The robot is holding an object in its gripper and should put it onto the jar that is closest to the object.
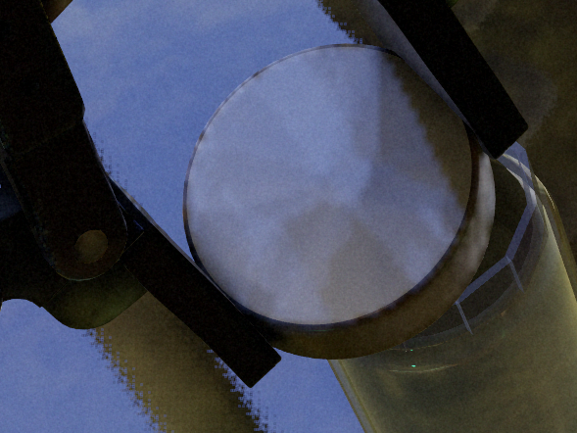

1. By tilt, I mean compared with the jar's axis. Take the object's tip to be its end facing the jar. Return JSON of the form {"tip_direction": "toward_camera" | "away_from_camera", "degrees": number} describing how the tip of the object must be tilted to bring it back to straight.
{"tip_direction": "toward_camera", "degrees": 13}

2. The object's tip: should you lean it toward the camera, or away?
toward

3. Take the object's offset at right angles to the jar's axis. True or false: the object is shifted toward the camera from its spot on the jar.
True

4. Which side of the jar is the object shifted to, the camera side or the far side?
The camera side, 1.6 mm.

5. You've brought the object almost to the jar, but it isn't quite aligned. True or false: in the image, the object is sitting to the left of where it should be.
True
